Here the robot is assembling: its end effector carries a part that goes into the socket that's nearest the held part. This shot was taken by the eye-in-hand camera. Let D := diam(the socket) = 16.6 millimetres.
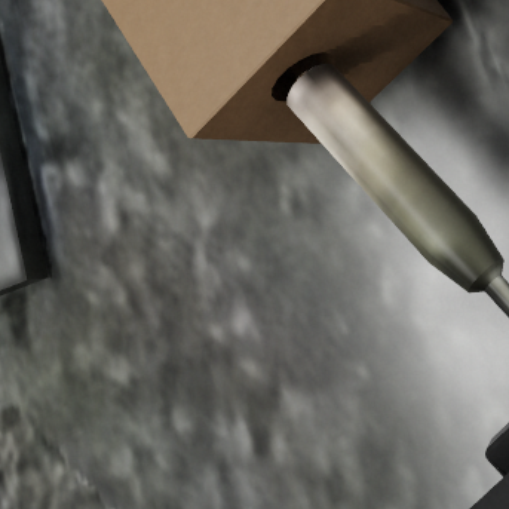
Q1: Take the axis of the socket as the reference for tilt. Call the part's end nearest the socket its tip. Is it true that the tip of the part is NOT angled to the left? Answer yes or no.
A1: no
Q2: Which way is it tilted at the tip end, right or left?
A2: left
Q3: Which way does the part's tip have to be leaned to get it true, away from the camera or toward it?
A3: Toward
